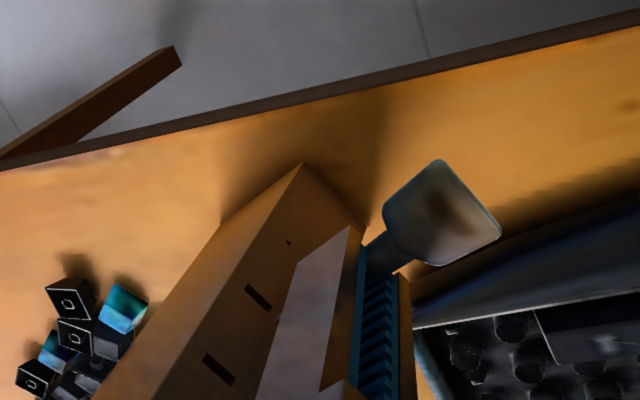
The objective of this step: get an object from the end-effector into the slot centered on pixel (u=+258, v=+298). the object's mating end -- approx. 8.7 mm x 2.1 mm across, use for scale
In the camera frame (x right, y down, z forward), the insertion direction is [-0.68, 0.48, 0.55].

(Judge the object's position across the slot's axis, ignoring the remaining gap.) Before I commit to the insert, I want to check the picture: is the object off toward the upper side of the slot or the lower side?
It's off toward the lower side in the picture.
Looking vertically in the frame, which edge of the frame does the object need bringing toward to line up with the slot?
The top edge
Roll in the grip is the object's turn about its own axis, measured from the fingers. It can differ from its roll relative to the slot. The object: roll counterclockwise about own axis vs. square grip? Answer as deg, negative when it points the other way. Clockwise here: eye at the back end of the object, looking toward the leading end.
-1
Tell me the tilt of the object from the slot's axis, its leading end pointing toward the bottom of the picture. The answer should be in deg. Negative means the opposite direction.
3
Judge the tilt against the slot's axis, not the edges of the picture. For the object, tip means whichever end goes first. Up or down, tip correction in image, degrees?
Up 3°
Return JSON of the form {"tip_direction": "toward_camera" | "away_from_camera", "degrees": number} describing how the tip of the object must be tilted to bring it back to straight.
{"tip_direction": "away_from_camera", "degrees": 5}
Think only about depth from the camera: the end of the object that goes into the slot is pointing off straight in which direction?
Toward the camera
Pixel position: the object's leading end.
[282, 326]
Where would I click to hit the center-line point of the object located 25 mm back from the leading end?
[353, 278]
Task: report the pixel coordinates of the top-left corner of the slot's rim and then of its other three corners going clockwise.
[247, 283], [272, 306], [269, 313], [243, 289]
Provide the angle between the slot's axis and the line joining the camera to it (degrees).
47
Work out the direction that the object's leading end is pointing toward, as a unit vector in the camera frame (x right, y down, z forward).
[-0.69, 0.55, 0.47]
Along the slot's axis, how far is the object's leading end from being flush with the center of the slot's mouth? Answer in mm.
4.0 mm
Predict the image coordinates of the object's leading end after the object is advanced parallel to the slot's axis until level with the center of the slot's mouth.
[272, 331]
